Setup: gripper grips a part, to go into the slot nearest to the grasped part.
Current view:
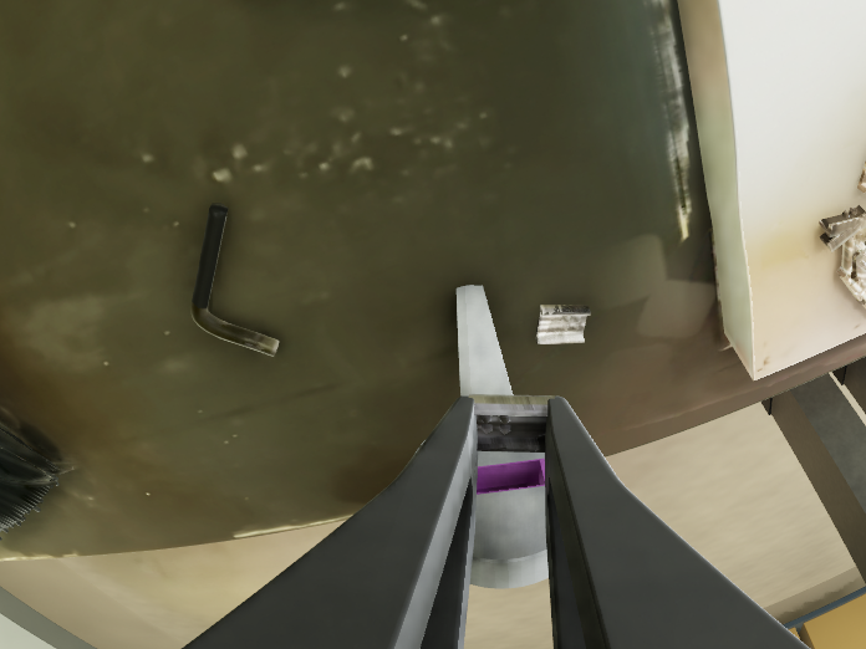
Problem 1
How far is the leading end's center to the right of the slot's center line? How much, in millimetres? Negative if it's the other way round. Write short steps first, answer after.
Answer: Leading end at [511, 445], slot at [500, 477]
Gap along the axis ≈ 11.9 mm
Pushed straight in, it lands at [512, 480]
Its miss has a component of 12.4 px to the right
Scale that way ≈ 4.86 px/mm
Offset = 12.4 / 4.86 = 2.6 mm
Final answer: 2.6
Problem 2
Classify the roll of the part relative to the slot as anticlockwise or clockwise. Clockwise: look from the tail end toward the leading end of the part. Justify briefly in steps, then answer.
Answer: Across its leading end, its midline runs from [472, 444] to [551, 446]
Matched to the slot, that would run from [472, 450] to [550, 440]
So it's rolled about 10° clockwise
Final answer: clockwise
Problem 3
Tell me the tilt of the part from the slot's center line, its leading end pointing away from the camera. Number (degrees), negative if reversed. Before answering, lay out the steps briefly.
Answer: If it were straight, the part would be seen about 39° from end-on
It's seen about 34° from end-on
Its tail end leans 39 - 34 = 5° nearer to the camera, so its leading end points further from the camera
Final answer: 5
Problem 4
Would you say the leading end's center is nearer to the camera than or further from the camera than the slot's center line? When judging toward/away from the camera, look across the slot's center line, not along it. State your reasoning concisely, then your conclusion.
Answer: Leading end at [511, 445], slot at [500, 477]
Gap along the axis ≈ 11.9 mm
Pushed straight in, it lands at [512, 480]
Its miss has a component of 3.6 px nearer to the camera
Scale that way ≈ 3.87 px/mm
Offset = 3.6 / 3.87 = 0.9 mm
Final answer: nearer
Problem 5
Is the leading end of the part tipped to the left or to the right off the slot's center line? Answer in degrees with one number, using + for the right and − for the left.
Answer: -1
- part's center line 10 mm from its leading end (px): [511, 414]
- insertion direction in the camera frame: [0.02, 0.84, 0.55]
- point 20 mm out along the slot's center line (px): [496, 414]
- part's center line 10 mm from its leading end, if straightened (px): [510, 411]
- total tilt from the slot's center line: 5°
